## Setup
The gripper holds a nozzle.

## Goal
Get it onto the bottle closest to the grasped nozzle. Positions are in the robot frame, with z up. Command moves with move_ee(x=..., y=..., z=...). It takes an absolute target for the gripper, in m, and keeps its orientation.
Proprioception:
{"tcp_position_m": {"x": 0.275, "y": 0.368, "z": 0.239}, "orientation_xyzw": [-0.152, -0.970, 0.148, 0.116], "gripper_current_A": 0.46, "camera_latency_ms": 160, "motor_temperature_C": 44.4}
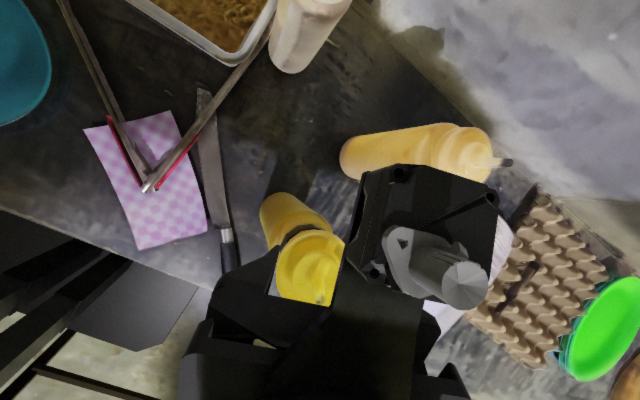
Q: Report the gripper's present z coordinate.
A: 0.239
